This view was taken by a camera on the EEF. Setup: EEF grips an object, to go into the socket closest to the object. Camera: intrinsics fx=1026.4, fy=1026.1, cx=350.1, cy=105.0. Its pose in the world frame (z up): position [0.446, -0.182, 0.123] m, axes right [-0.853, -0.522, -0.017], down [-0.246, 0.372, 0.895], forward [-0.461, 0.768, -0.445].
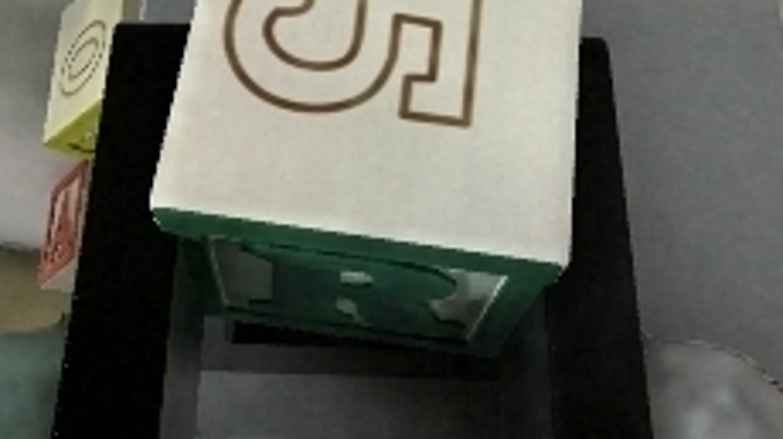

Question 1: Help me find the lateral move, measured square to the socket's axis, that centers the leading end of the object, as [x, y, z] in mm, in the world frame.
[-1.7, -0.9, -0.8]
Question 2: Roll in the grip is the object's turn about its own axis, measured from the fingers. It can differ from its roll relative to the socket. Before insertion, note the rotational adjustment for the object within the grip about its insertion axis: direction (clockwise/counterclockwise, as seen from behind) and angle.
Counterclockwise, 6.5°
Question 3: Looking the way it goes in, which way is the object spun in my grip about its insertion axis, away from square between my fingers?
Clockwise
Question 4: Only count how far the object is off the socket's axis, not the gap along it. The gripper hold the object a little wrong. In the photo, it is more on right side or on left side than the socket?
Left side
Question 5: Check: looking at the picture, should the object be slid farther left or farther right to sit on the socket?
Farther right
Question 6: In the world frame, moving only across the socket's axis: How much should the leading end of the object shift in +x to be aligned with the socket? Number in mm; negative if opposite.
-2
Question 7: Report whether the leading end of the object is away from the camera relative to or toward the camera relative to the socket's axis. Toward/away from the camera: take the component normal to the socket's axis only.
Toward
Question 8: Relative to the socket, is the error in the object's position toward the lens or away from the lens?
Toward the lens
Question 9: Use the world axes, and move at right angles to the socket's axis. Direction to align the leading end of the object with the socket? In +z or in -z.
-z
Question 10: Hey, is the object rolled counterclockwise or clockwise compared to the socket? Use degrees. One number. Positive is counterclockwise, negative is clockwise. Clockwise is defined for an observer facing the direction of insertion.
-6.6
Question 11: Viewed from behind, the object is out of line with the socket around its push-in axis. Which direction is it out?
Clockwise
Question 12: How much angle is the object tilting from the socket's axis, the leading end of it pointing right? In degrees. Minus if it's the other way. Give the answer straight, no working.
0.7
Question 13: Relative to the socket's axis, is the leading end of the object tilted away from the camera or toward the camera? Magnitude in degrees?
Away, 0.6°
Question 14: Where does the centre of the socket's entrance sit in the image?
(378, 204)
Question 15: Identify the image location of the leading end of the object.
(363, 193)
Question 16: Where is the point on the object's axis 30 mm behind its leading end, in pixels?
(381, 52)
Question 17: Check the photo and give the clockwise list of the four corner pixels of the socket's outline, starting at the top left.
(243, 72), (515, 83), (530, 353), (222, 343)
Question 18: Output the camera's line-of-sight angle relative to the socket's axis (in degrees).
21.3°
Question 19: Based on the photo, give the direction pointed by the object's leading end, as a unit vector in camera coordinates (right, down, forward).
[-0.03, 0.44, 0.90]
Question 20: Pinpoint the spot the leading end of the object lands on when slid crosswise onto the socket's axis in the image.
(382, 186)
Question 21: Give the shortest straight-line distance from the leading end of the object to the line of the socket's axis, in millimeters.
2 mm
